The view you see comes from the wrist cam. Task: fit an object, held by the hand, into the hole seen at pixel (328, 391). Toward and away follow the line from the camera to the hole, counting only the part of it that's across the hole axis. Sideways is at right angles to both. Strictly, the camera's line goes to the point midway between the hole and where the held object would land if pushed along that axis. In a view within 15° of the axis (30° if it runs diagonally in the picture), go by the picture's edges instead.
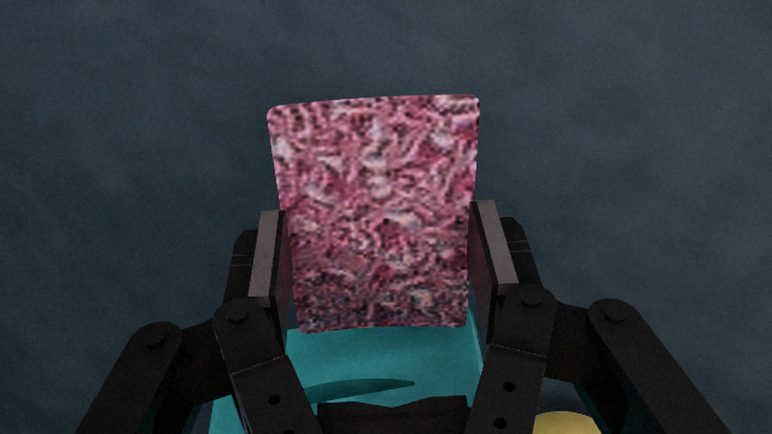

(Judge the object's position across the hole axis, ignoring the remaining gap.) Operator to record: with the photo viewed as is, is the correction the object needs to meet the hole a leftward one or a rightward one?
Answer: Leftward
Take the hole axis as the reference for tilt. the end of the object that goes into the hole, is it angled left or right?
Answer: left
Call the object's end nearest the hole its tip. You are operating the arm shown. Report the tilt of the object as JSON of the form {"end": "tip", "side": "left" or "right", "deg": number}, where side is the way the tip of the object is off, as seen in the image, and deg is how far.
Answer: {"end": "tip", "side": "left", "deg": 13}
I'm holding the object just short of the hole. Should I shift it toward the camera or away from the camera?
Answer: I should shift it toward the camera.
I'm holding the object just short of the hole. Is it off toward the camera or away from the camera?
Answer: It's off away from the camera.
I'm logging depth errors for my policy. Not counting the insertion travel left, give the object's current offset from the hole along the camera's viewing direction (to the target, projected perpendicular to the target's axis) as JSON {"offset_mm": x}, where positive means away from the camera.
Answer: {"offset_mm": 2}
